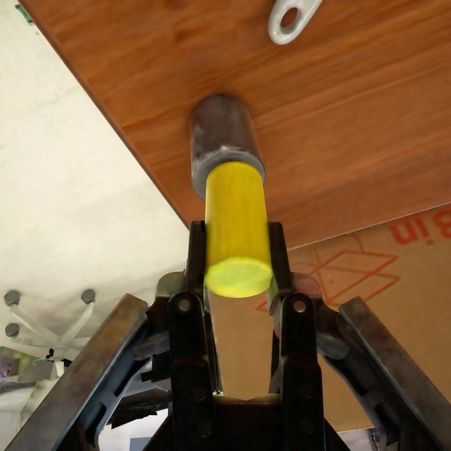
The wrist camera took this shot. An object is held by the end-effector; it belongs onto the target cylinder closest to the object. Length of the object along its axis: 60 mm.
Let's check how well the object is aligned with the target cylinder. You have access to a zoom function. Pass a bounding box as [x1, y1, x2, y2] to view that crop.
[100, 90, 340, 330]
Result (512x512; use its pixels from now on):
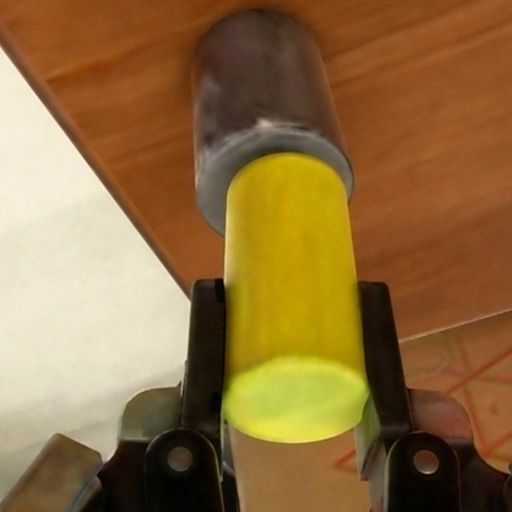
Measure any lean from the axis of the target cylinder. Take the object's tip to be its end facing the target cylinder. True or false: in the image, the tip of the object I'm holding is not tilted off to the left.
True
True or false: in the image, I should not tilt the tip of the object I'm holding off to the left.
False
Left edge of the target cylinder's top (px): (197, 207)
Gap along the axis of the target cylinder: 12.1 mm
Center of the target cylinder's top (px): (275, 194)
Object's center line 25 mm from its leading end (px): (289, 272)
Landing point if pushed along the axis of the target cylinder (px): (281, 167)
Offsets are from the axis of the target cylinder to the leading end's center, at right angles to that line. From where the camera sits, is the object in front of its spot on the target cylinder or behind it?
in front
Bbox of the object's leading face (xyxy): [227, 150, 345, 239]
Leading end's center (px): (286, 197)
